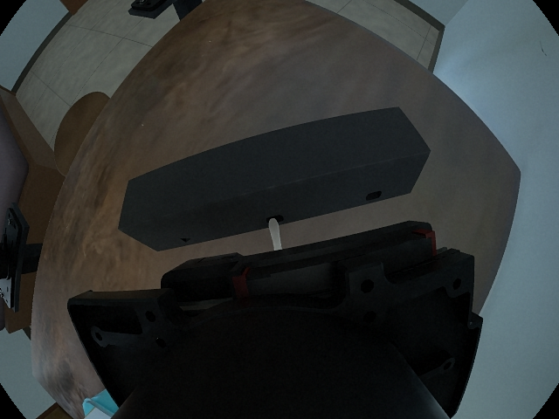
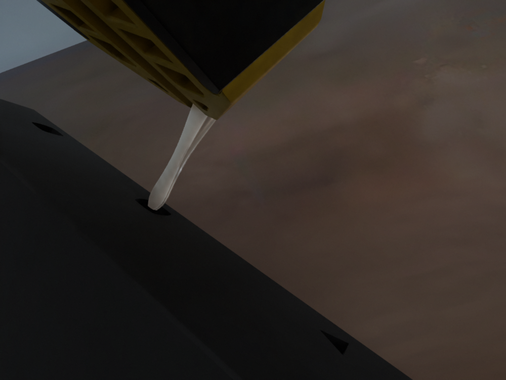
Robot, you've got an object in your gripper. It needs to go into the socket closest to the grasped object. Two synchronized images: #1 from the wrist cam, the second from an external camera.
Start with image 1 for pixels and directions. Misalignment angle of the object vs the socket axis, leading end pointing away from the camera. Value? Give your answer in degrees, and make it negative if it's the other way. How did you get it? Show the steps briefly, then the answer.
If it were straight, the object would be seen about 63° from end-on
It's seen about 68° from end-on
Its tail end leans 68 - 63 = 5° away from the camera, so its leading end points toward the camera
=> -5
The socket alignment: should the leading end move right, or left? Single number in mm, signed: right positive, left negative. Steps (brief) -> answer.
Leading end at (272, 219), socket at (274, 219)
Gap along the axis ≈ 0.2 mm
Pushed straight in, it lands at (272, 218)
Its miss has a component of 2.4 px left
Scale that way ≈ 1.52 px/mm
Offset = 2.4 / 1.52 = 1.6 mm
=> 1.6
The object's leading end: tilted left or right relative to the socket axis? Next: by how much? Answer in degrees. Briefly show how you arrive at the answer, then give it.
Leading end at (272, 219)
10 mm back along its center line: (275, 233)
If it were straight, that would be at (274, 232)
The difference has a component of 0.4 px right
At about 1.57 px/mm, that's 0.4 / 1.57 = 0.3 mm
Its tail end leans asin(0.3 / 10) = 2° that way, so its leading end points left
=> 2° left
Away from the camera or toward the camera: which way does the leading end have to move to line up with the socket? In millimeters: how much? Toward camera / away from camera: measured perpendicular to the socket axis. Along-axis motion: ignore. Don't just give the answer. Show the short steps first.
Image 1: leading end at (272, 219), socket at (274, 219)
Image 2: leading end at (152, 208), socket at (153, 206)
Let g be the gap along the axis, d the offset away from image 1's camera, and s the offset to the right in image 1
s ≈ -1.6 mm
In image 1 it looks -0.6 mm out along the axis: 0.89 g + 0.46 d = -0.6
In image 2 it looks -0.1 mm across the axis (right is positive): 0.74 d - 0.67 s = -0.1
Solving: g = 0.1 mm, d = -1.6 mm
=> 1.6 mm away
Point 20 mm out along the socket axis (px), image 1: (279, 247)
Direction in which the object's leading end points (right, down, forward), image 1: [-0.18, -0.89, 0.41]
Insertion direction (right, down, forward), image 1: [-0.15, -0.86, 0.49]
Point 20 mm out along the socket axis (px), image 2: (179, 153)
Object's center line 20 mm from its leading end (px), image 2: (181, 154)
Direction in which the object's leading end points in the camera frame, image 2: [-0.49, 0.87, 0.02]
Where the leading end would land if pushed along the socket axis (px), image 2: (152, 208)
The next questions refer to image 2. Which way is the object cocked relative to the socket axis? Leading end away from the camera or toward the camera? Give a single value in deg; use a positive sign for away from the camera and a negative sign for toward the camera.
-5
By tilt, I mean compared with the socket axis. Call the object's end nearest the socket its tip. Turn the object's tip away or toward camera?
away
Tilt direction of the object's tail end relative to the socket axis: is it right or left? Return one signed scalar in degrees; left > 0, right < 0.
-3
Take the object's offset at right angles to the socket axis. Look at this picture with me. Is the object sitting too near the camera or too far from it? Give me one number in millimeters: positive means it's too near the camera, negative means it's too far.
+2.3 mm
